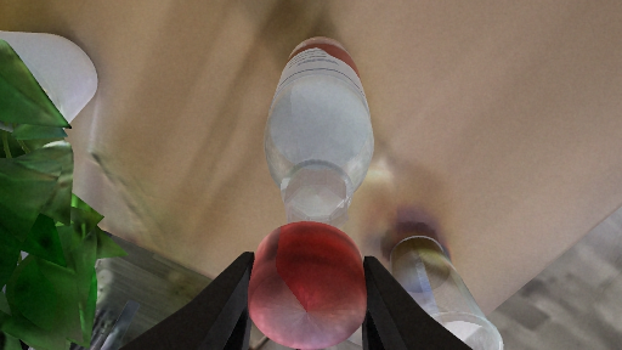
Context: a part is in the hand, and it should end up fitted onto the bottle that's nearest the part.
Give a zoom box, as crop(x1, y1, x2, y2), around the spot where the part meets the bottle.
crop(180, 70, 460, 350)
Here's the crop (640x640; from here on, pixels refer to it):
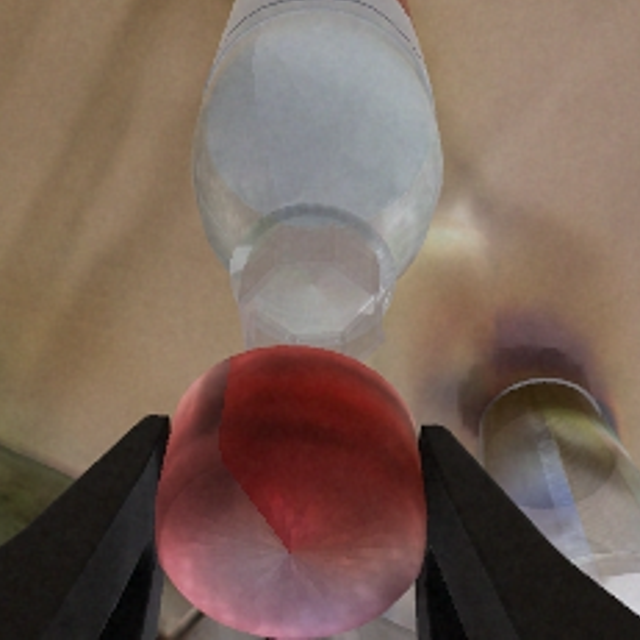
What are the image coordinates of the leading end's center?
(294, 448)
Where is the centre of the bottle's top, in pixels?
(310, 323)
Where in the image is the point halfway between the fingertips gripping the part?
(294, 458)
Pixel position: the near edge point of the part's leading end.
(297, 344)
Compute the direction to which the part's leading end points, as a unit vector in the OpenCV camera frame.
[0.02, -0.48, 0.88]
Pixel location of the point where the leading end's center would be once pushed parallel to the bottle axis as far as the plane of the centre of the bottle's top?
(302, 270)
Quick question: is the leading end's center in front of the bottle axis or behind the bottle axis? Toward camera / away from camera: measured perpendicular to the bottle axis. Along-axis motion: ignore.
In front
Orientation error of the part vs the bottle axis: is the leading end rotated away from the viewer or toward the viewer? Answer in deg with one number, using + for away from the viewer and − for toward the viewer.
1
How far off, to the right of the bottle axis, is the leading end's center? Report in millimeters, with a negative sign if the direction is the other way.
-1.9
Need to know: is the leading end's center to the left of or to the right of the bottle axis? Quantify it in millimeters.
1.9 mm left
